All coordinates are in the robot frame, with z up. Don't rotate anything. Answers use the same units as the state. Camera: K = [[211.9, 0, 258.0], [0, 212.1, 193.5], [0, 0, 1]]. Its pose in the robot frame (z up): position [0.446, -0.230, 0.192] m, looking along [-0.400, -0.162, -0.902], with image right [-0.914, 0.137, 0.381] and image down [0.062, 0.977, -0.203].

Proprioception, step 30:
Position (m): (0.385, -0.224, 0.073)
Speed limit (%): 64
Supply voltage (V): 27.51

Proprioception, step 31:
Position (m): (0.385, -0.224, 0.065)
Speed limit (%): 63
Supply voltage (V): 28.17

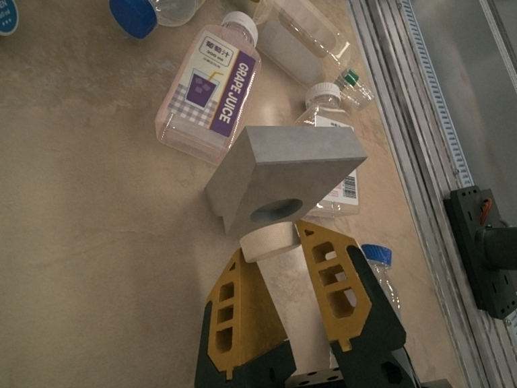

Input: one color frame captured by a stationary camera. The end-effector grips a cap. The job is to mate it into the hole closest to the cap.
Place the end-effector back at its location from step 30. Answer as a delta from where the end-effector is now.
(0.000, 0.000, 0.008)
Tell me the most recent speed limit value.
63%
